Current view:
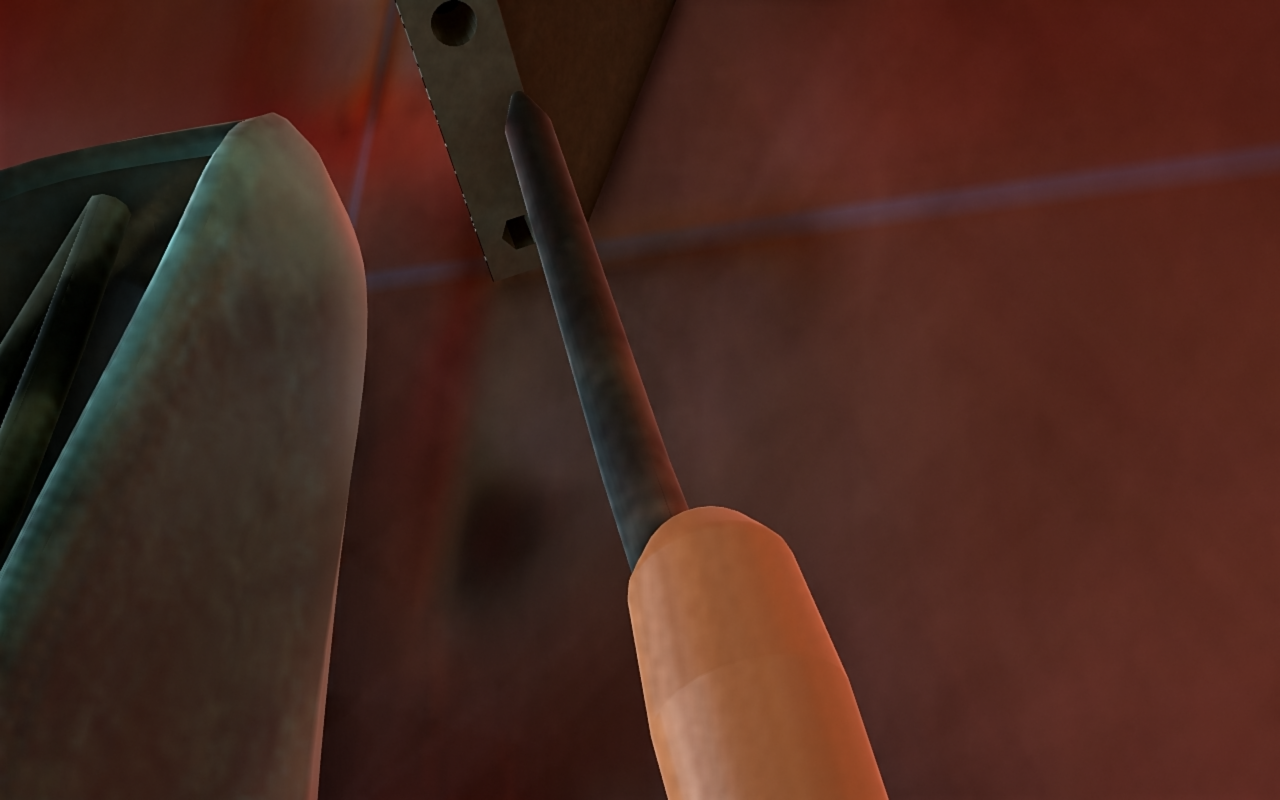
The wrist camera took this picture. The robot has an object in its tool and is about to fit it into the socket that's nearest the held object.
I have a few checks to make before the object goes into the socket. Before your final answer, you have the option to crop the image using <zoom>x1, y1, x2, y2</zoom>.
<zoom>340, 0, 620, 280</zoom>
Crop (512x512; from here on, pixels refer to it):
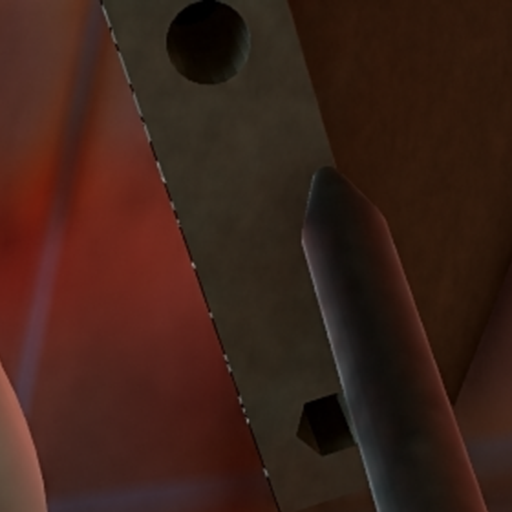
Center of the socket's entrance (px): [208, 43]
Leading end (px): [327, 179]
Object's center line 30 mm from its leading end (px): [397, 424]
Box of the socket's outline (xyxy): [166, 0, 250, 84]
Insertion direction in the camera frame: [-0.26, -0.58, 0.77]
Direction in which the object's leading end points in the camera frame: [-0.21, -0.66, 0.73]
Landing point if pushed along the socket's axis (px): [271, 66]
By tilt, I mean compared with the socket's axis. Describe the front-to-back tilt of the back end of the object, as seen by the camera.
Leaning away from the camera
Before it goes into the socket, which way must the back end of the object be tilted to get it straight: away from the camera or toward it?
The back end must be tilted 4° toward the camera.
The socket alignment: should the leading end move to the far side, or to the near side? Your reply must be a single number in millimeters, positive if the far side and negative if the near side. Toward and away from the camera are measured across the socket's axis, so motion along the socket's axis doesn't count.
-3.5
